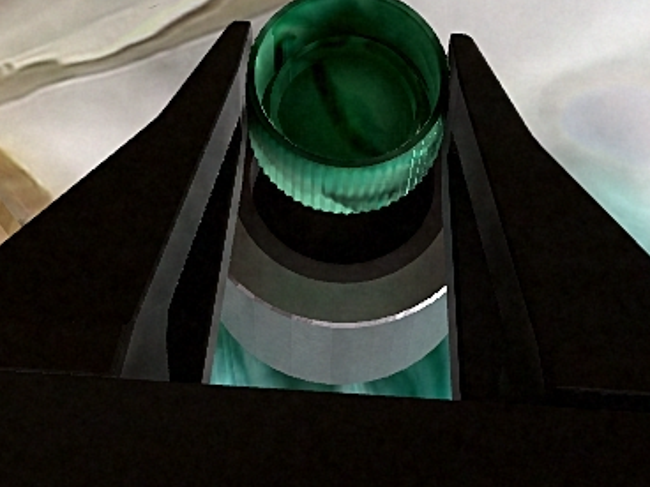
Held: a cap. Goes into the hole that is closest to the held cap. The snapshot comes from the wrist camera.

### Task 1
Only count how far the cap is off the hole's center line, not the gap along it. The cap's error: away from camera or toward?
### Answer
Toward the camera.
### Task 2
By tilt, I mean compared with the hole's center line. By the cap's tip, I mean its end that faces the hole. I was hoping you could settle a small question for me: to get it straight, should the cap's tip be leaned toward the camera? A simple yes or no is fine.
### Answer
Yes
